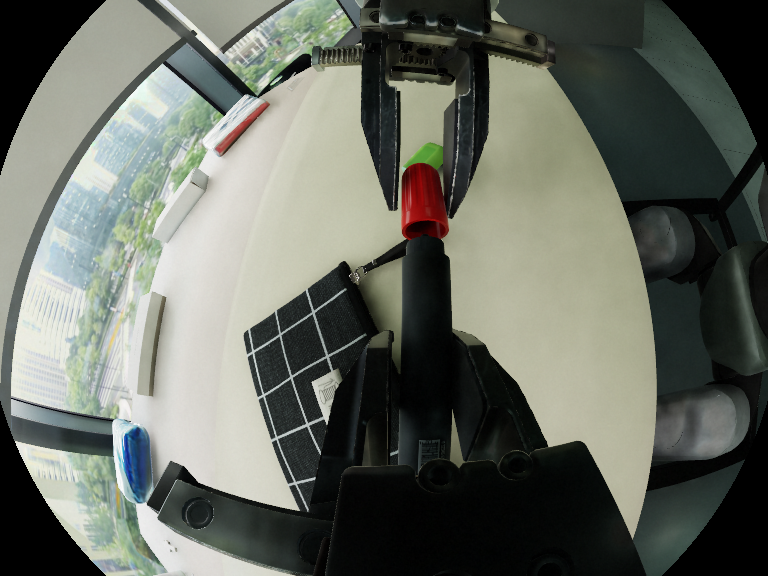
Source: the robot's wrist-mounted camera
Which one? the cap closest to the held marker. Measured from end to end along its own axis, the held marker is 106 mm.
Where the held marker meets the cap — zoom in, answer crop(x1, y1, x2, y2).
crop(310, 180, 510, 380)
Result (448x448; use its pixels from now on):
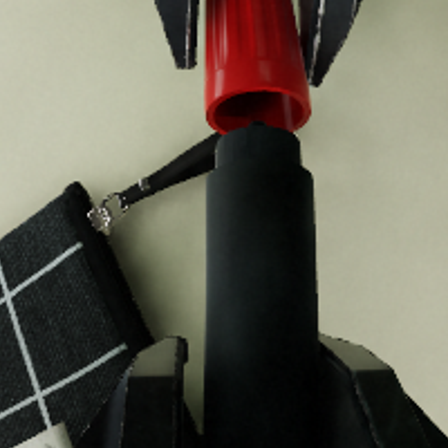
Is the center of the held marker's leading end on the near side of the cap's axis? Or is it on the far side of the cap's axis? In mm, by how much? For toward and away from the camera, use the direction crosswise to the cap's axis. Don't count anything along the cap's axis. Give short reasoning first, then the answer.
Leading end at [257, 121], cap at [258, 115]
Gap along the axis ≈ 0.4 mm
Pushed straight in, it lands at [257, 120]
Its miss has a component of 4.6 px to the far side
Scale that way ≈ 2.77 px/mm
Offset = 4.6 / 2.77 = 1.7 mm
Final answer: 1.7 mm to the far side
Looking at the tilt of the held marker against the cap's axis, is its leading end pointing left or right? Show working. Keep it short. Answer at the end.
Leading end at [257, 121]
50 mm back along its center line: [261, 401]
If it were straight, that would be at [271, 401]
The difference has a component of 9.6 px left
At about 6.3 px/mm, that's 9.6 / 6.3 = 1.5 mm
Its rear end leans asin(1.5 / 50) = 2° that way, so its leading end points right
Final answer: right
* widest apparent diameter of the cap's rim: 91 px
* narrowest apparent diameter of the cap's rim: 46 px
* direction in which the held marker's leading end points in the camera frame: [0.03, -0.95, 0.32]
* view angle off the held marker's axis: 60 degrees
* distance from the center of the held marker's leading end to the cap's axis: 1.7 mm
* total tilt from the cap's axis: 2 degrees
